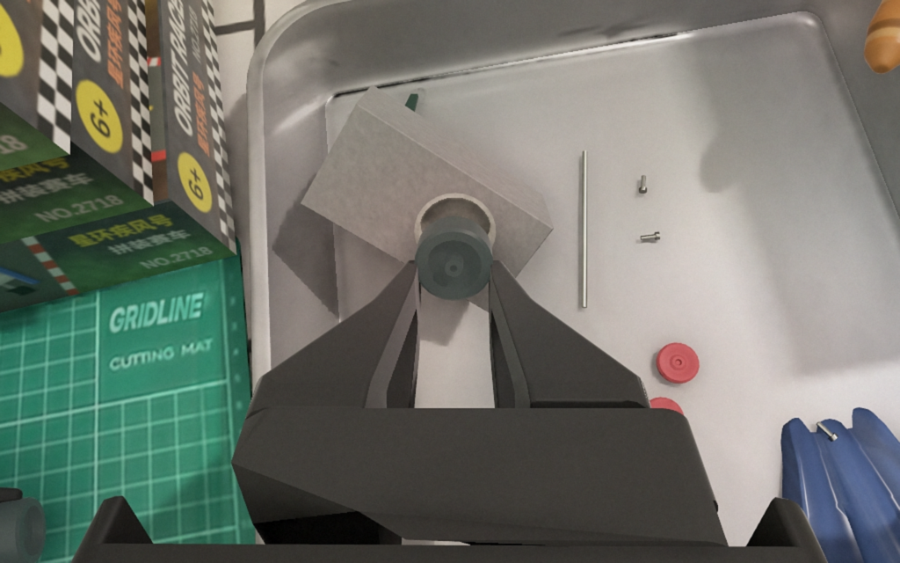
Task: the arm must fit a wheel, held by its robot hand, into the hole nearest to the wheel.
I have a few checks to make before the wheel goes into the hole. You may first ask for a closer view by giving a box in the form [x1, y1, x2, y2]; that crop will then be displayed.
[390, 150, 530, 290]
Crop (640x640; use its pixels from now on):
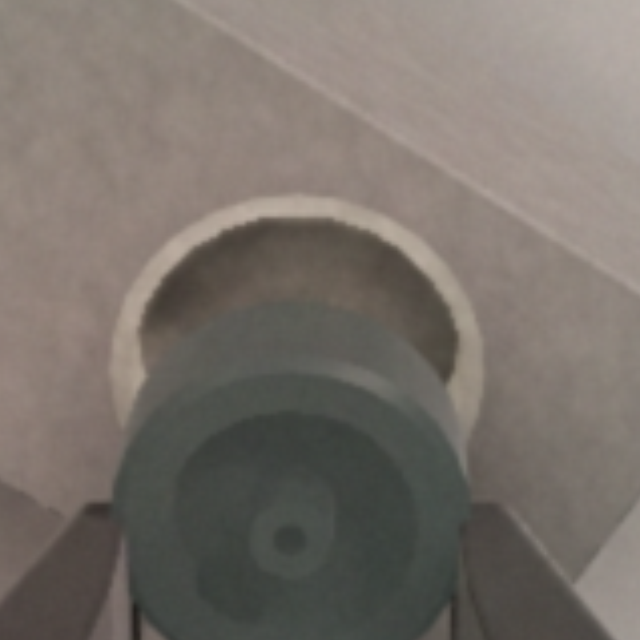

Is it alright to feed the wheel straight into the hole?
Yes. It's lined up and straight, so push it straight in.

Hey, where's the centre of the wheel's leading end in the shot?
(293, 460)

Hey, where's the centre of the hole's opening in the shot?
(296, 374)

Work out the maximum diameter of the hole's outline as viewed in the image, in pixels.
331 px

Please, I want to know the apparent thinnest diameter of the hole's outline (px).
306 px

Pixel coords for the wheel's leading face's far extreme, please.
(286, 615)

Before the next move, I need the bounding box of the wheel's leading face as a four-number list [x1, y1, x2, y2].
[121, 296, 465, 615]

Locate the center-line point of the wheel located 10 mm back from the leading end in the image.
(290, 523)

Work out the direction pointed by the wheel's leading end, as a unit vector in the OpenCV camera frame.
[0.02, -0.42, 0.91]

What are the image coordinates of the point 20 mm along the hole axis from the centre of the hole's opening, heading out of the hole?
(291, 499)

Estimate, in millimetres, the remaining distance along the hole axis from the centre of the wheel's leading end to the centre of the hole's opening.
14.2 mm

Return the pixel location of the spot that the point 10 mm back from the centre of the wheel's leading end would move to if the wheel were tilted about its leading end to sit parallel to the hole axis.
(290, 528)
